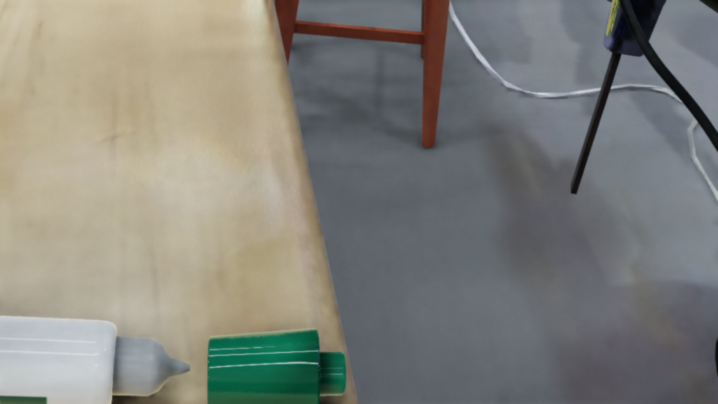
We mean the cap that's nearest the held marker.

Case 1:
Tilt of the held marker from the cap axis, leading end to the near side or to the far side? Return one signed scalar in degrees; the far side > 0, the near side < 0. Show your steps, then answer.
Leading end at [189, 368]
30 mm back along its center line: [36, 362]
If it were straight, that would be at [38, 369]
The difference has a component of 3.2 px to the near side
At about 0.99 px/mm, that's 3.2 / 0.99 = 3.2 mm
Its back end leans asin(3.2 / 30) = 6° that way, so its leading end points to the far side
Final answer: +6
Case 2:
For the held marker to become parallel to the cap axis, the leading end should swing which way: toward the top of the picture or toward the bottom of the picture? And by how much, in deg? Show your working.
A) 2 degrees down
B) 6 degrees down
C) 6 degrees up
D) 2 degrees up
Leading end at [189, 368]
30 mm back along its center line: [36, 362]
If it were straight, that would be at [38, 369]
The difference has a component of 6.5 px toward the top of the picture
At about 5.11 px/mm, that's 6.5 / 5.11 = 1.3 mm
Its back end leans asin(1.3 / 30) = 2° that way, so its leading end points toward the bottom of the picture
Final answer: D
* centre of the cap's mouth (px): [208, 374]
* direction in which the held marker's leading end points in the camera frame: [0.98, 0.07, 0.21]
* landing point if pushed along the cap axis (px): [209, 367]
